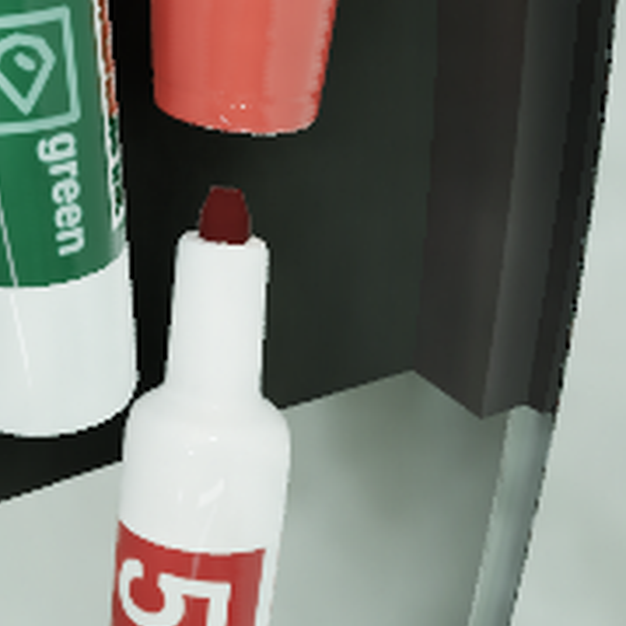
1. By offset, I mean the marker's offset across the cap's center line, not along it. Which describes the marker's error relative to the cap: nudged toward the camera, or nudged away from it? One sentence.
It's nudged toward the camera.
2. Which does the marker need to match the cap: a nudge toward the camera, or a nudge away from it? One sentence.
It needs a nudge away from the camera.
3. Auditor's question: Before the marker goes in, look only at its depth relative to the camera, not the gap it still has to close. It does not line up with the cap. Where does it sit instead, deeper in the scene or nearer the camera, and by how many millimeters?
Nearer the camera, 3 mm
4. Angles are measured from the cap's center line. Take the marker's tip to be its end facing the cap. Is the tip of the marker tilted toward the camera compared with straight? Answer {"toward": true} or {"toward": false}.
{"toward": false}
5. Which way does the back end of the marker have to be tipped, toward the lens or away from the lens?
Away from the lens
